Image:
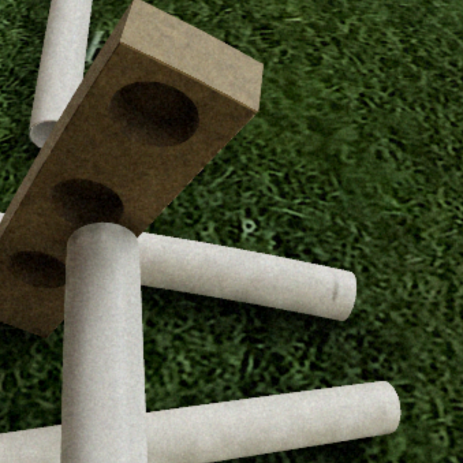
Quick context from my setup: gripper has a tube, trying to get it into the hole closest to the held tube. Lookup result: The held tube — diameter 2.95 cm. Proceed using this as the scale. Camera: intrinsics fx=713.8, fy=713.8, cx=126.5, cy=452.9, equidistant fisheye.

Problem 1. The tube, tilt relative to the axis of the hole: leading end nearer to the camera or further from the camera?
Further
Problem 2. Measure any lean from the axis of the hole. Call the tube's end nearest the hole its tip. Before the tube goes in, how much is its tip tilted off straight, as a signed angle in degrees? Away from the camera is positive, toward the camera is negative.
+8°
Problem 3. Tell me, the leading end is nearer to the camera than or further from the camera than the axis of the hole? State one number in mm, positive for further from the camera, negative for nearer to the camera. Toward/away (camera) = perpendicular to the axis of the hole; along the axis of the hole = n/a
17.1
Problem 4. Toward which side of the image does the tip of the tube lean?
Left
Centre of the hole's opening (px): [85, 204]
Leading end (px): [102, 246]
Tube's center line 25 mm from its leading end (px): [103, 293]
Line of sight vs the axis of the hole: 52 degrees
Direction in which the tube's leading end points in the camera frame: [-0.02, -0.90, 0.43]
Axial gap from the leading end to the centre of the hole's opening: 5.9 mm
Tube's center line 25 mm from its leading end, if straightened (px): [90, 296]
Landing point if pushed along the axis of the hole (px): [105, 235]
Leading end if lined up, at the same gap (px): [82, 215]
